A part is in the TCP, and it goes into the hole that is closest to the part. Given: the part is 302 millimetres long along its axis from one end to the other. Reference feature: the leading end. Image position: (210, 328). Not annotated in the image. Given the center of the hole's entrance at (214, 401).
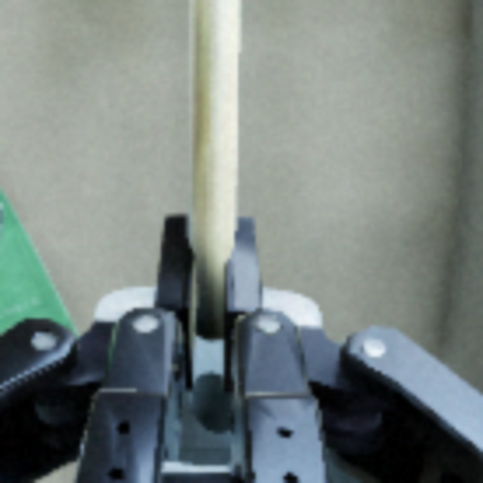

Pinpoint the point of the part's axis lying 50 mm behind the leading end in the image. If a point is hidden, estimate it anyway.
(213, 105)
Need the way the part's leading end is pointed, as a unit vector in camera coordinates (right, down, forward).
[-0.01, 0.95, 0.32]
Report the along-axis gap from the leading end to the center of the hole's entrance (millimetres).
20 mm
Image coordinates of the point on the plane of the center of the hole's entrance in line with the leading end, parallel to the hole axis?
(204, 400)
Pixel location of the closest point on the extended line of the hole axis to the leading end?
(221, 329)
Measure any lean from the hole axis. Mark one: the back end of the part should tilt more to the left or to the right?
right
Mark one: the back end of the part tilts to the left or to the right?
left
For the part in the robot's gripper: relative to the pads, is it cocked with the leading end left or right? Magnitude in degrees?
right, 1°
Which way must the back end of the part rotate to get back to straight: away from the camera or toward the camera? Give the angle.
Toward the camera, 8°
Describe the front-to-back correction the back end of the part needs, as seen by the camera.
Leaning toward the camera
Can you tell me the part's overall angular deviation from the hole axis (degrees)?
9°
